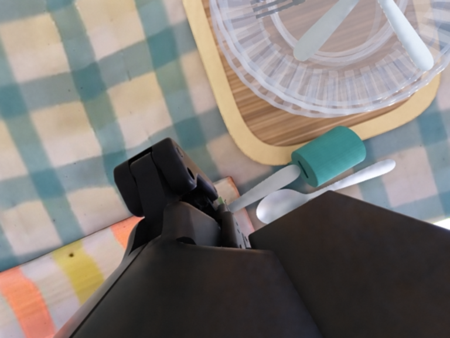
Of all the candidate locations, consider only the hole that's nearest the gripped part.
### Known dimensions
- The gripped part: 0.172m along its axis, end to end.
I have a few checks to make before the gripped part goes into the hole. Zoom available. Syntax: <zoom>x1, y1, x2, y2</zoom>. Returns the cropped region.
<zoom>250, 130, 350, 230</zoom>
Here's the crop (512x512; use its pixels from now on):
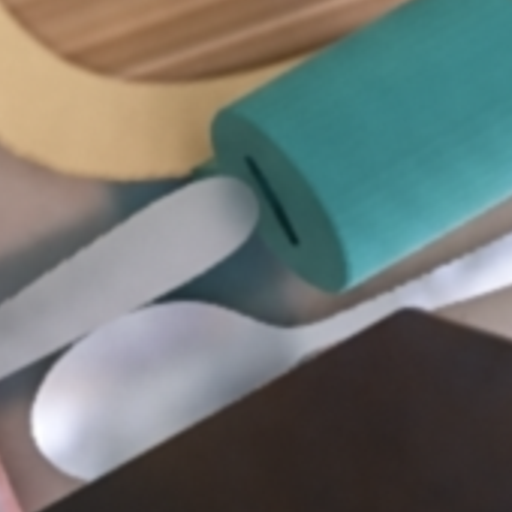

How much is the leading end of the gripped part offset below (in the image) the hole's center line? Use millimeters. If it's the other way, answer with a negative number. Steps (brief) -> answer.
Leading end at (253, 194), hole at (273, 202)
Gap along the axis ≈ 2.7 mm
Pushed straight in, it lands at (266, 186)
Its miss has a component of 16.8 px toward the top of the picture
Scale that way ≈ 5.66 px/mm
Offset = 16.8 / 5.66 = 3.0 mm
Answer: -3.0
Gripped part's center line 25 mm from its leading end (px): (133, 263)
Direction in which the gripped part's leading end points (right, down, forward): [0.87, -0.50, 0.00]
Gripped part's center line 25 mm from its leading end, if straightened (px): (133, 264)
